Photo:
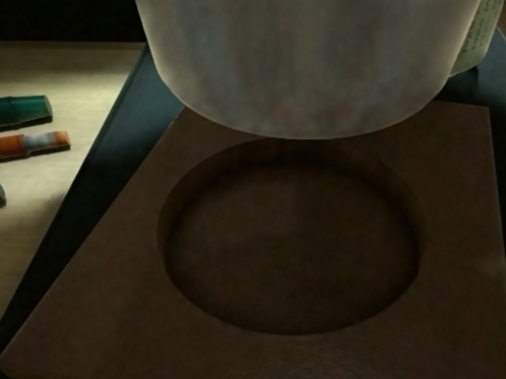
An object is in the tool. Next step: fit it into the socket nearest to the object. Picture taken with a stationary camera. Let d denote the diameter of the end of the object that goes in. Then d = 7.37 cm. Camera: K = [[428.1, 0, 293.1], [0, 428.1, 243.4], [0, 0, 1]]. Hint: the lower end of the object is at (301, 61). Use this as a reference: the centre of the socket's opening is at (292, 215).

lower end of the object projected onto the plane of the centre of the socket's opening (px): (299, 165)
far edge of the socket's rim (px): (294, 136)
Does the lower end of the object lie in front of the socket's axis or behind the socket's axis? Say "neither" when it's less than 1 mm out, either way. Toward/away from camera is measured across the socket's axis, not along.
behind
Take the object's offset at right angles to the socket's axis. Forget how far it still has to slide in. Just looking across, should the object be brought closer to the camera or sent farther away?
closer
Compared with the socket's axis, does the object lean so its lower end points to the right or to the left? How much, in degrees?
1° left
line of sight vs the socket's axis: 44°
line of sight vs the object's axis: 63°
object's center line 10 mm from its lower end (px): (303, 20)
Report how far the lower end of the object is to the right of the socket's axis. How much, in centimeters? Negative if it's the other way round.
0.17
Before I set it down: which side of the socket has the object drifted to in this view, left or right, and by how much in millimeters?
Right, 1.7 millimeters
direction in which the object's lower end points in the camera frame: [-0.03, 0.65, 0.76]
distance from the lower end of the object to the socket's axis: 2.24 cm
